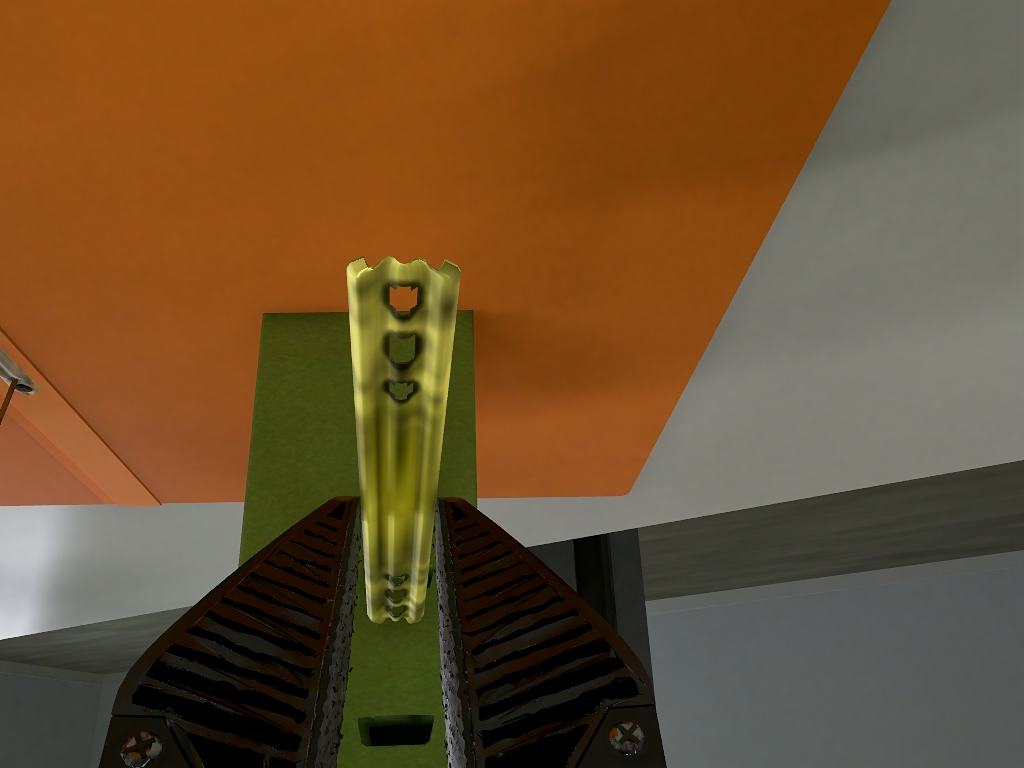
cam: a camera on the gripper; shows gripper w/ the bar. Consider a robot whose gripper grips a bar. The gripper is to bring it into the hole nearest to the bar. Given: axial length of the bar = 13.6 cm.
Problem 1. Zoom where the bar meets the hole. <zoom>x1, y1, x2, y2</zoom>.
<zoom>290, 540, 500, 750</zoom>
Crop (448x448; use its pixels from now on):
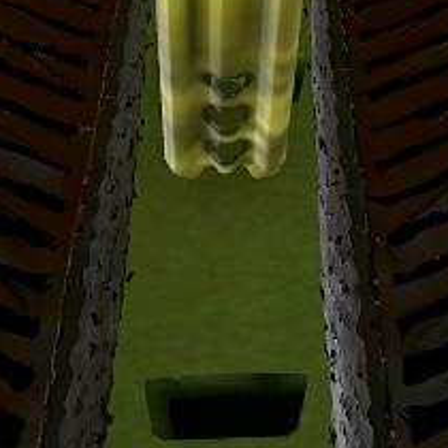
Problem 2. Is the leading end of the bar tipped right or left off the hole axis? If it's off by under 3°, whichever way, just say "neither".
Left
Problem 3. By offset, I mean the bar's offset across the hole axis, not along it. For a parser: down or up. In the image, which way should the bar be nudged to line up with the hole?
up
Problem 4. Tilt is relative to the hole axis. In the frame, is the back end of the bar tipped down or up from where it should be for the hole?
up
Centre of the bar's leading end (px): (225, 170)
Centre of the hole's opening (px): (231, 79)
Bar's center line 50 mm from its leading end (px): (229, 4)
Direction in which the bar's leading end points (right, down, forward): [-0.12, 0.53, 0.84]
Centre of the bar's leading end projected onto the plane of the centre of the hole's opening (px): (231, 185)
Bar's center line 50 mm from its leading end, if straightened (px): (179, 60)
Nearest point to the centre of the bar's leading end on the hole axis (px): (225, 61)
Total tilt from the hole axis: 8°
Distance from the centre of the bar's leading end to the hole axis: 13 mm
